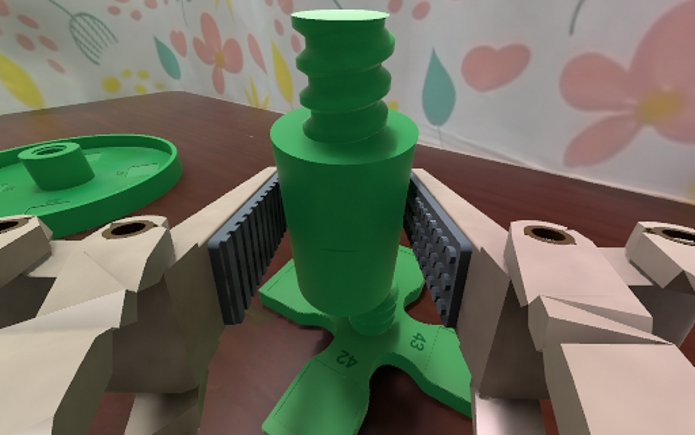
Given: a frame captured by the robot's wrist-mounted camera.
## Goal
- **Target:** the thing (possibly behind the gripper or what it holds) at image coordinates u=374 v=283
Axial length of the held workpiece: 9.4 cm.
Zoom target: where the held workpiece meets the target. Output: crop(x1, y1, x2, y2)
crop(230, 30, 550, 350)
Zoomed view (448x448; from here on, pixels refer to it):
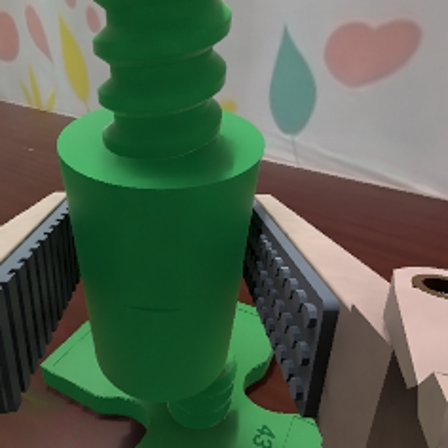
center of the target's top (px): (202, 355)
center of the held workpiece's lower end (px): (161, 340)
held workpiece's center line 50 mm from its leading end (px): (161, 206)
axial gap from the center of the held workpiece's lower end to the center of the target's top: 11.5 mm
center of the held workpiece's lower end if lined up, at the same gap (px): (205, 331)
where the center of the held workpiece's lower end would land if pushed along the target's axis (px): (161, 365)
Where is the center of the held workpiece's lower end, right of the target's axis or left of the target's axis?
left
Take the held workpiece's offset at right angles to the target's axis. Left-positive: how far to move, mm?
-13.7 mm
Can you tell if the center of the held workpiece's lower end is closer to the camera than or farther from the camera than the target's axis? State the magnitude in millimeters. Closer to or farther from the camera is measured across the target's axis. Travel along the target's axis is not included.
closer, 5.8 mm
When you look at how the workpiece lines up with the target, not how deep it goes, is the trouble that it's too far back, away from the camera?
No
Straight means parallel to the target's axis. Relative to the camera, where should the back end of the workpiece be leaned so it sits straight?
Away from the camera
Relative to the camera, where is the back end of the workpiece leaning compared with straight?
Toward the camera
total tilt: 7°
